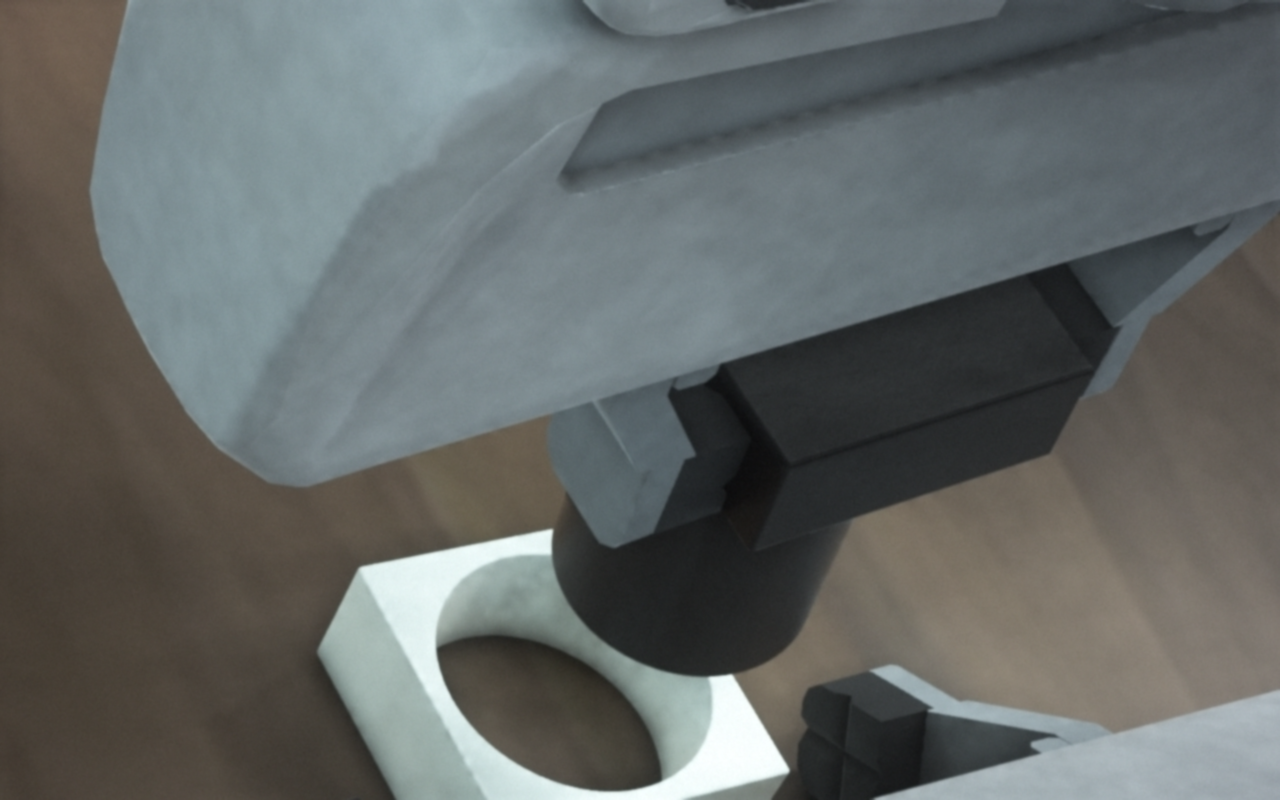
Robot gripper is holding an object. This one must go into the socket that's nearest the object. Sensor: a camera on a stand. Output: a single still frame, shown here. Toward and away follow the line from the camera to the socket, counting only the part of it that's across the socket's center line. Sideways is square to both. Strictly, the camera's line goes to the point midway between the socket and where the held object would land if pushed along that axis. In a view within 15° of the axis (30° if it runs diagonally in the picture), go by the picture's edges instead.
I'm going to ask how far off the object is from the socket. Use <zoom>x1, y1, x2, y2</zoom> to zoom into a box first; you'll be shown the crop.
<zoom>220, 110, 910, 800</zoom>
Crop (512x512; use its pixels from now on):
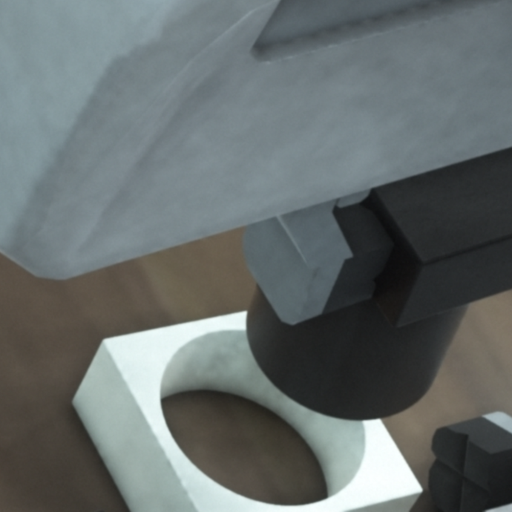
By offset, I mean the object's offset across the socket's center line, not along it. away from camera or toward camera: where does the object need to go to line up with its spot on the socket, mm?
away from camera, 2.9 mm
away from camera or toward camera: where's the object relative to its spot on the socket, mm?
toward camera, 2.9 mm
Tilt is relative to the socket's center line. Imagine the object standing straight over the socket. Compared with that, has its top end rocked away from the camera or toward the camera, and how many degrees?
Toward the camera, 7 degrees.
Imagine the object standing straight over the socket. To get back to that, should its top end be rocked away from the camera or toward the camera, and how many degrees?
Away from the camera, 7 degrees.
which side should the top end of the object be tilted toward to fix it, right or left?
right
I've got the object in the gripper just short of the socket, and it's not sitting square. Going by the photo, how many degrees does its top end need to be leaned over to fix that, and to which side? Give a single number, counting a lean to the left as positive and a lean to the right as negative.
-5°
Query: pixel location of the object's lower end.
(342, 339)
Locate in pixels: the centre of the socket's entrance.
(263, 415)
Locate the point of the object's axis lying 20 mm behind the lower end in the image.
(371, 272)
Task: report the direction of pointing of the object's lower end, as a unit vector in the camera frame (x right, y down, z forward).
[-0.24, 0.62, 0.75]
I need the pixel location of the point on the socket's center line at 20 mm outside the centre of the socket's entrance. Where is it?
(301, 350)
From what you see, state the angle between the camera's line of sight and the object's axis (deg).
39
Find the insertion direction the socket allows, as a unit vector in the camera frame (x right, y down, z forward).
[-0.36, 0.64, 0.67]
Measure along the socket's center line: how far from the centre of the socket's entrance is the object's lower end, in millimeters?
30.5 mm
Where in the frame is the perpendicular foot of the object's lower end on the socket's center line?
(322, 314)
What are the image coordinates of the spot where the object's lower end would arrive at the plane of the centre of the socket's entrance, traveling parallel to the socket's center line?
(282, 439)
